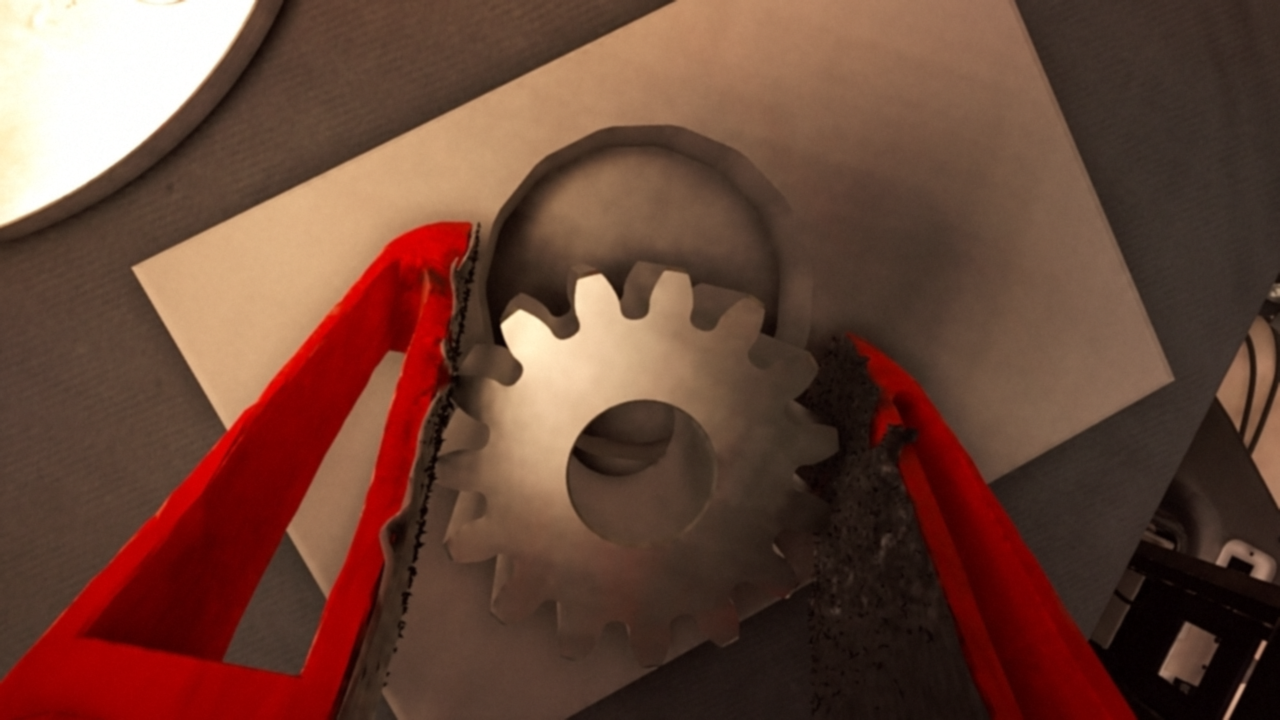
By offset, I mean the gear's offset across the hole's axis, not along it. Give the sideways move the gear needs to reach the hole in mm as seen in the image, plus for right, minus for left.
+4.4 mm

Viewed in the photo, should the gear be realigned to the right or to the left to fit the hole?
Right

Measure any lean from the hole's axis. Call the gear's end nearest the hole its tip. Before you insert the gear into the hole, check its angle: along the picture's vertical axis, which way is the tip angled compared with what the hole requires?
Up

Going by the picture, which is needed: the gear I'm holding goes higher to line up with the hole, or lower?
higher

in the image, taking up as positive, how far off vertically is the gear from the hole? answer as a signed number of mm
-16.6 mm

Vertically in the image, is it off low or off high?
Low
